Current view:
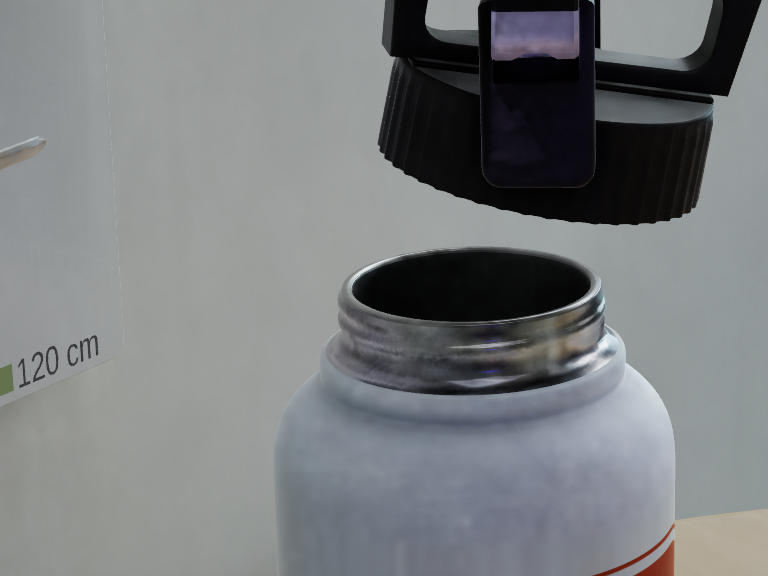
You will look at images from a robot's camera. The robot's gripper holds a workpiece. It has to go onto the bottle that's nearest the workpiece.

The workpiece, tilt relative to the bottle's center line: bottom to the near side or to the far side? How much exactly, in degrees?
1 degree to the far side
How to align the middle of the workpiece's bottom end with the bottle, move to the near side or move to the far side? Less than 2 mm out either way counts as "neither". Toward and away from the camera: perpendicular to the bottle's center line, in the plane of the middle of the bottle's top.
Far side
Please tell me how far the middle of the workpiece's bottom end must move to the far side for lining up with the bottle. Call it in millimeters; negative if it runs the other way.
14
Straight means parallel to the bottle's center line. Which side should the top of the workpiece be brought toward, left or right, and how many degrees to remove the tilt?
Left, 11°
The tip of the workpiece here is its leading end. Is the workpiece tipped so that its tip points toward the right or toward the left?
Its tip points toward the left.
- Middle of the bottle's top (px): (470, 282)
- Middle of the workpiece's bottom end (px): (537, 171)
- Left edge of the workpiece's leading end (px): (377, 143)
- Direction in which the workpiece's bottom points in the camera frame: [-0.17, 0.93, 0.32]
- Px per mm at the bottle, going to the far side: 1.4
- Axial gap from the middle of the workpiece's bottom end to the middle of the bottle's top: 29 mm
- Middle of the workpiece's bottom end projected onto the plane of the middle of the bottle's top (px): (538, 300)
